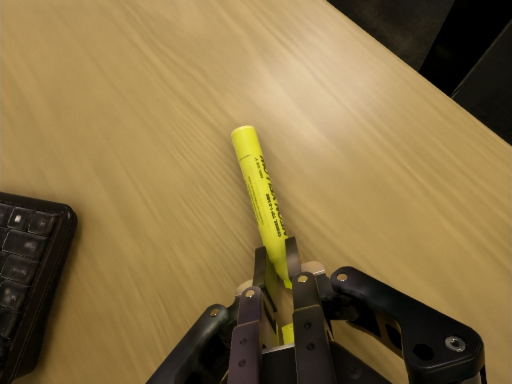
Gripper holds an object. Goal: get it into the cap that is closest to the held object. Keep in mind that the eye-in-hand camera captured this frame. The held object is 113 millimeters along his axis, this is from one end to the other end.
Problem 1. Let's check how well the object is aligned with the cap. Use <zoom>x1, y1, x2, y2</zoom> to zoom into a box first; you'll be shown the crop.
<zoom>220, 200, 360, 340</zoom>
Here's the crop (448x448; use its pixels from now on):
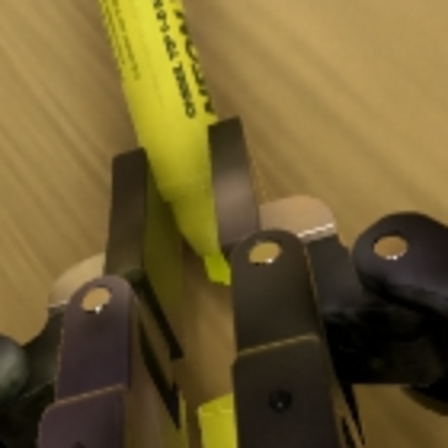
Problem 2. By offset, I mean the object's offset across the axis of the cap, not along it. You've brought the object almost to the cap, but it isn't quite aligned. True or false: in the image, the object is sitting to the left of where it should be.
False
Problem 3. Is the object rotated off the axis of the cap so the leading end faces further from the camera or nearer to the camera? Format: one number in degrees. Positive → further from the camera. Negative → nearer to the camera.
3.6
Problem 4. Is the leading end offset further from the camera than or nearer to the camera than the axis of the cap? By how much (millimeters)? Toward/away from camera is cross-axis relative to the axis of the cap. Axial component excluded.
Can't tell exactly from this view: probably between 12.0 mm nearer and 0.0 mm. I'd look again from closer, or from another side.
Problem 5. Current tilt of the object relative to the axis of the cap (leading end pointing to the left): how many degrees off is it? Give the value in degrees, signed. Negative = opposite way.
-1.3
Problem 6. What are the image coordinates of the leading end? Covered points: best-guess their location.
[230, 287]
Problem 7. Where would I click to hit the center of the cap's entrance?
[233, 401]
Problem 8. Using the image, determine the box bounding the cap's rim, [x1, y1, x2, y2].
[201, 390, 265, 413]
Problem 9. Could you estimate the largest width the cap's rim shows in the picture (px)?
67
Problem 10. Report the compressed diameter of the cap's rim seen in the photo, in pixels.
14
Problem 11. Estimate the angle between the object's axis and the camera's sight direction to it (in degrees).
81.1
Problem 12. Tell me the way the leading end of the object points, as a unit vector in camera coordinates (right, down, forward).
[0.28, 0.94, -0.20]
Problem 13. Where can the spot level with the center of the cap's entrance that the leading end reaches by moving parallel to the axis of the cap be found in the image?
[261, 396]
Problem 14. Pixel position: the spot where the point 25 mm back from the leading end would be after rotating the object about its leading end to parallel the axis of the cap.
[195, 162]
